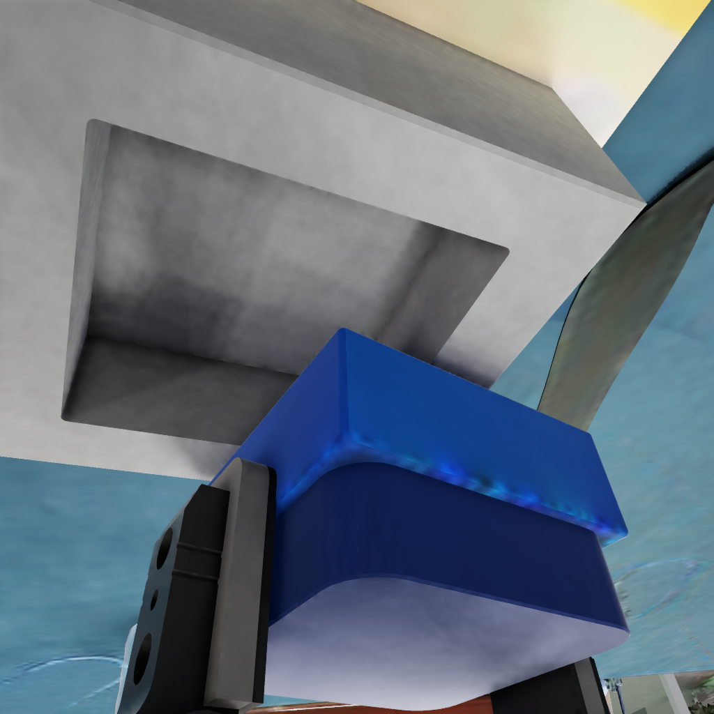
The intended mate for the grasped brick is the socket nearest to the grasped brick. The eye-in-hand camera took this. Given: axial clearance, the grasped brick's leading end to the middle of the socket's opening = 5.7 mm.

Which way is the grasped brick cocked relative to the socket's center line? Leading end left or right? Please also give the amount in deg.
3.8° right
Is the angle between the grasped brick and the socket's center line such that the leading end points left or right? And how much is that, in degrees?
3.8° right
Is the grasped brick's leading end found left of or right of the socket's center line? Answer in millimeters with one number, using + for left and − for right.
-22.1
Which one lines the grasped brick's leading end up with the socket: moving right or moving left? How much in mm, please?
22.1 mm left
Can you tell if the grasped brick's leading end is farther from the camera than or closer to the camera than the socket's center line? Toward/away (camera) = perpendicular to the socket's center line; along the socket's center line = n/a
Farther
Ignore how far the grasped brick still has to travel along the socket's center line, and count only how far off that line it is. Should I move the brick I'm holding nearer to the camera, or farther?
I should move it nearer.
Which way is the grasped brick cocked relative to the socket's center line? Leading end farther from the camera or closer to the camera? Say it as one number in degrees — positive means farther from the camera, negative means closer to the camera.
0.2
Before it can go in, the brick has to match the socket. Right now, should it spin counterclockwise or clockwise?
counterclockwise
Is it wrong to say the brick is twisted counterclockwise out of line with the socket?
Yes
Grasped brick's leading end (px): (387, 463)
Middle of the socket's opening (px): (265, 342)
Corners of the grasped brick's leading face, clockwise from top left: (340, 322), (592, 431), (415, 548), (199, 492)
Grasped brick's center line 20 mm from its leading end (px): (394, 548)
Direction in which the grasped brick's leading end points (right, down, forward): [-0.04, -0.73, 0.68]
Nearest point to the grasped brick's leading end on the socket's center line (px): (265, 365)
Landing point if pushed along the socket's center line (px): (383, 442)
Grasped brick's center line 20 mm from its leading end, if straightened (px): (401, 548)
